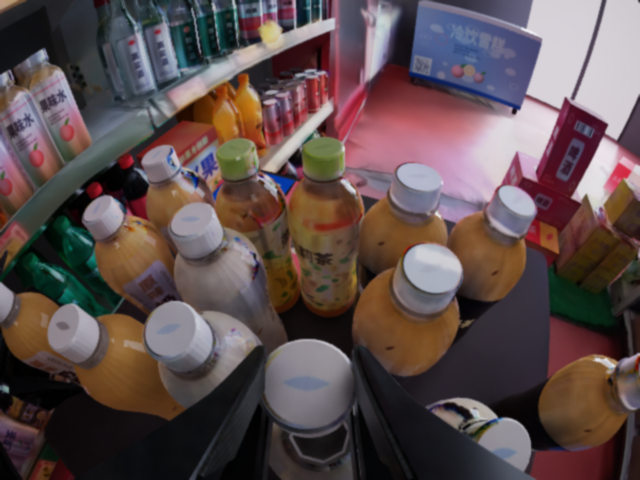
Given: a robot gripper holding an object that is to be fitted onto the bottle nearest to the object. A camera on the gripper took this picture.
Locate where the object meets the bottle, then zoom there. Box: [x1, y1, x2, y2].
[190, 230, 440, 480]
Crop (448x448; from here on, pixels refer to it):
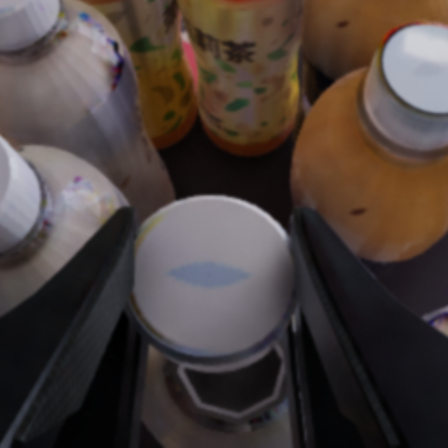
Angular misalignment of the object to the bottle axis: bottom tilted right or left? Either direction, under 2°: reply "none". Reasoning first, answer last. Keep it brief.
Bottom at [214, 296]
10 mm back along its center line: [211, 285]
If it were straight, that would be at [212, 288]
The difference has a component of 1.0 px left
At about 5.63 px/mm, that's 1.0 / 5.63 = 0.2 mm
Its tail end leans asin(0.2 / 10) = 1° that way, so its bottom points right
Final answer: none
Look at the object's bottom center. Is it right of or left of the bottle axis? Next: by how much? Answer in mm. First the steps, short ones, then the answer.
Bottom at [214, 296], bottle at [233, 366]
Gap along the axis ≈ 8.8 mm
Pushed straight on, it lands at [216, 302]
Its miss has a component of 18.1 px left
Scale that way ≈ 4.85 px/mm
Offset = 18.1 / 4.85 = 3.7 mm
Final answer: Left, 3.7 mm
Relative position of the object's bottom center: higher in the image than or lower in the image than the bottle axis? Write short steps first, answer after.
Bottom at [214, 296], bottle at [233, 366]
Gap along the axis ≈ 8.8 mm
Pushed straight on, it lands at [216, 302]
Its miss has a component of 63.3 px up in the image
Scale that way ≈ 4.55 px/mm
Offset = 63.3 / 4.55 = 13.9 mm
Final answer: Higher
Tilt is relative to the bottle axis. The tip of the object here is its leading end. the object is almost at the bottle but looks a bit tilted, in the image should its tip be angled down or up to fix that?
its tip should be angled up.
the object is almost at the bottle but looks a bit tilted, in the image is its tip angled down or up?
its tip is angled down.
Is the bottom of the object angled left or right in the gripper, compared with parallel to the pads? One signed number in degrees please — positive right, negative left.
2
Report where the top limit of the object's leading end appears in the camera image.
[215, 225]
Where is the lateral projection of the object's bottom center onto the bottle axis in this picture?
[233, 365]
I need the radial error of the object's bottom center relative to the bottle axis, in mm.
14.4 mm
